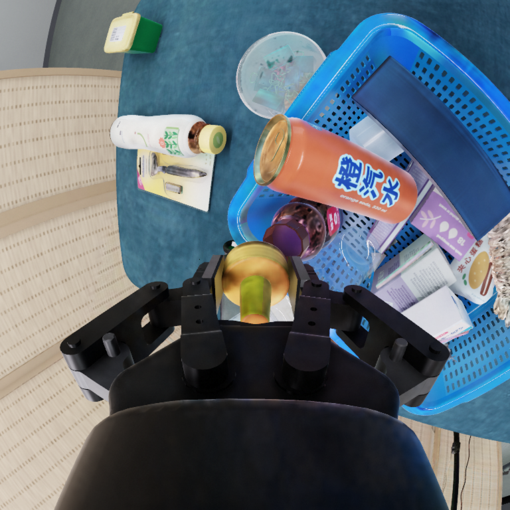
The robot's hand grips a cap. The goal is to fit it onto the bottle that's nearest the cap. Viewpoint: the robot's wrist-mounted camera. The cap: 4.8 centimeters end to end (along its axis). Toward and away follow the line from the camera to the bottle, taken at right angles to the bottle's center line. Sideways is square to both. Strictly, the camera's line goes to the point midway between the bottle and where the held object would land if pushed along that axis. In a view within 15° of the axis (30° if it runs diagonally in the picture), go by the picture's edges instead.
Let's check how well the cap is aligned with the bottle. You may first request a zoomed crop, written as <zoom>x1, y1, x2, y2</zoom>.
<zoom>100, 150, 310, 360</zoom>
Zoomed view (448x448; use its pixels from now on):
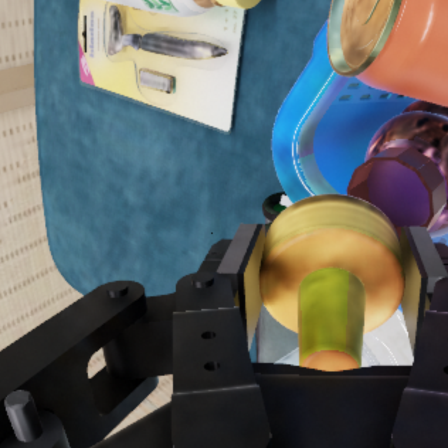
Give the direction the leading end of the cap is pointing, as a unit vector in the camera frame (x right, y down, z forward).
[0.01, -0.55, 0.83]
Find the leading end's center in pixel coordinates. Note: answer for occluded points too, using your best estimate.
(332, 249)
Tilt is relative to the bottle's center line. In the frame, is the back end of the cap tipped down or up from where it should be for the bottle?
down
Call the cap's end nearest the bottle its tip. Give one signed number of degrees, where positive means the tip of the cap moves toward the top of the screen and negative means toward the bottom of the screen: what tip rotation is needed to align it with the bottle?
-27
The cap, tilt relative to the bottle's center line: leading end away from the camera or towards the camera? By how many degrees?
12° away
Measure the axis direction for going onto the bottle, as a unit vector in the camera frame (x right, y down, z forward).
[0.48, -0.36, 0.80]
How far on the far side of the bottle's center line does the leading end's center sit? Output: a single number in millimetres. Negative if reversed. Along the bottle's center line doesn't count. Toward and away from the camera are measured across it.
0
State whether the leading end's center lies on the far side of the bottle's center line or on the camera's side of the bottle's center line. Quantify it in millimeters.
0 mm
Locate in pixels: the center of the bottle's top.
(388, 202)
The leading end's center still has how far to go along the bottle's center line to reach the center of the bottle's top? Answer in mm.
43 mm
